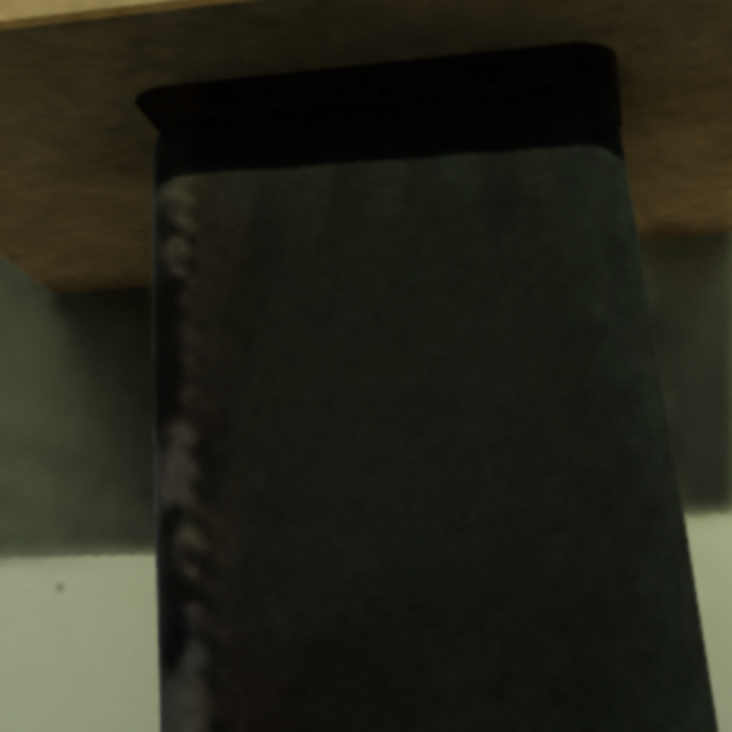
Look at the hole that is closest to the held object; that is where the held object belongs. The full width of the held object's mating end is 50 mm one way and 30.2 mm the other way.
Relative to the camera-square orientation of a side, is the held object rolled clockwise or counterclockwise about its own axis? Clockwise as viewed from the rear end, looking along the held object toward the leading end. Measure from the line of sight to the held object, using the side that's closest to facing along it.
Counterclockwise
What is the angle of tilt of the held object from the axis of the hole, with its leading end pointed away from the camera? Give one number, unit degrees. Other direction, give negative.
-1
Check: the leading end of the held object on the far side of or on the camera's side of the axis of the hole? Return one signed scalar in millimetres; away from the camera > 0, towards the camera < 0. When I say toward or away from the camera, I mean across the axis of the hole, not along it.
3.7
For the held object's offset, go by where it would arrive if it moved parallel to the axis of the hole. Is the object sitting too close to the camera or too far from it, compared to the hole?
Too far
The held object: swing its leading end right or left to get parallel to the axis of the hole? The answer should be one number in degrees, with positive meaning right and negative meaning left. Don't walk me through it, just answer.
1
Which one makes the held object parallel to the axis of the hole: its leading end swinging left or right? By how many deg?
Right, 1°
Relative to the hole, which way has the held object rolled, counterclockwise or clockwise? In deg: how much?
Clockwise, 1°
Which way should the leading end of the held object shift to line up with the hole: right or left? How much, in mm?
Right, 0.1 mm
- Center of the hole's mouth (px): (388,115)
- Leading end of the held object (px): (388,127)
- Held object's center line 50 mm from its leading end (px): (430,615)
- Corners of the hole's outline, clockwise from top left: (124,90), (623,34), (620,138), (198,181)
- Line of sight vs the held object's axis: 71°
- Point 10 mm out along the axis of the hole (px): (394,203)
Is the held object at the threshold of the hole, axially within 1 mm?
Yes
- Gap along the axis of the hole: 0.1 mm
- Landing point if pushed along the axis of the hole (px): (388,127)
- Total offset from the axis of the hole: 3.7 mm
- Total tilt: 1°
